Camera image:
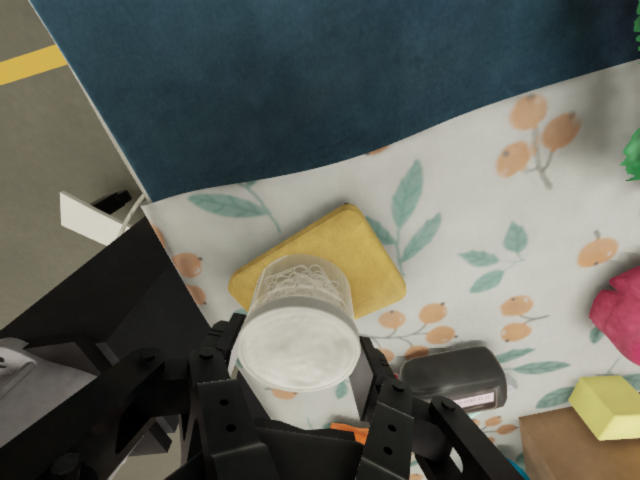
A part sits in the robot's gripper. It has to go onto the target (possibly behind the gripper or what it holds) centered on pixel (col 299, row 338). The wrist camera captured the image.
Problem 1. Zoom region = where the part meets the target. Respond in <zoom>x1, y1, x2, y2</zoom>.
<zoom>200, 240, 430, 470</zoom>
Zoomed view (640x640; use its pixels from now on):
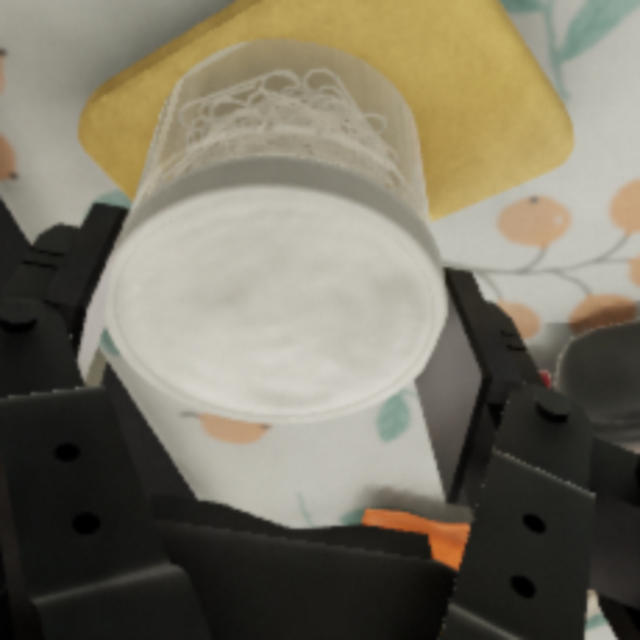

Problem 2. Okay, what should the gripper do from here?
It's lined up and straight, so slide it straight on.
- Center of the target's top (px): (278, 273)
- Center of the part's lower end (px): (277, 283)
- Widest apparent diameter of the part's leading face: 331 px
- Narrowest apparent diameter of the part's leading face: 233 px
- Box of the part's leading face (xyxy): [111, 155, 443, 388]
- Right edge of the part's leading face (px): (441, 294)
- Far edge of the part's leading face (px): (269, 388)
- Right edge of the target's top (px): (430, 283)
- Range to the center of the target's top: 16.2 cm
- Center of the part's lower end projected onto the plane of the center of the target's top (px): (278, 272)
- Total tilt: 0°
